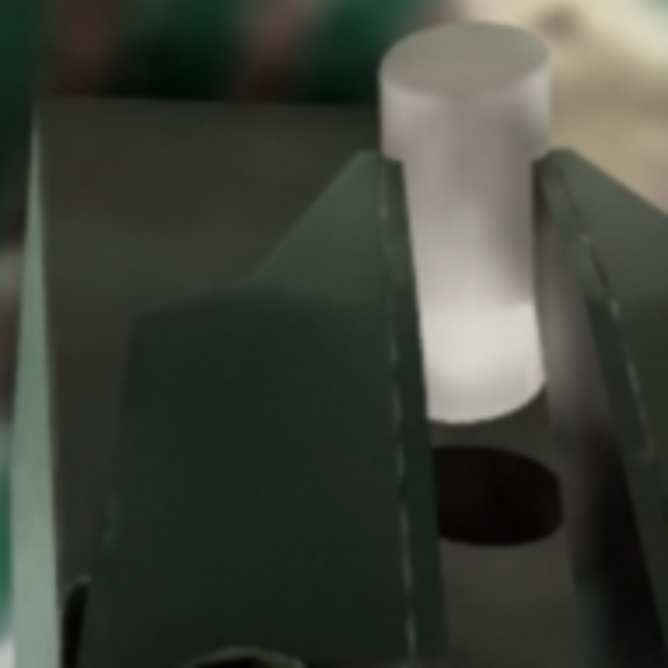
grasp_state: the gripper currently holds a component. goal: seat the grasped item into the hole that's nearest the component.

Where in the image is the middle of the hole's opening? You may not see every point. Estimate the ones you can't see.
(478, 493)
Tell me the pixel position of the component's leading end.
(468, 381)
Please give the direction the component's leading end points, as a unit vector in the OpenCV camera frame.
[0.08, 0.89, 0.44]
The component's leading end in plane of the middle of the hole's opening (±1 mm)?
no
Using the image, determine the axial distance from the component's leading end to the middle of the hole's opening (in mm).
10.2 mm
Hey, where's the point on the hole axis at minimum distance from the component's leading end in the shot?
(502, 359)
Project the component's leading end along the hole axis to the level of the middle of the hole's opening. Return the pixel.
(445, 517)
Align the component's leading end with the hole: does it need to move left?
no
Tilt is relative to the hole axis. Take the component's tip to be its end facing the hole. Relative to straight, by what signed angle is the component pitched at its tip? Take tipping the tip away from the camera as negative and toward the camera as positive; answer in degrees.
-3°
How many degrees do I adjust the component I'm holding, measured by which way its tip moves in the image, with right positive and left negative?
-11°
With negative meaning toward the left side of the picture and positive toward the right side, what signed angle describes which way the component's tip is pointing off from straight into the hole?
+11°
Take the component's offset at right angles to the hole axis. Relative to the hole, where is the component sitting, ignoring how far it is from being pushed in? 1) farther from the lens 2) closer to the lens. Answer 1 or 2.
2
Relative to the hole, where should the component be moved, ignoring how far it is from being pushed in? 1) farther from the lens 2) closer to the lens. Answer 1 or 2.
1
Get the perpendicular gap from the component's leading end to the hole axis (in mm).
3.4 mm
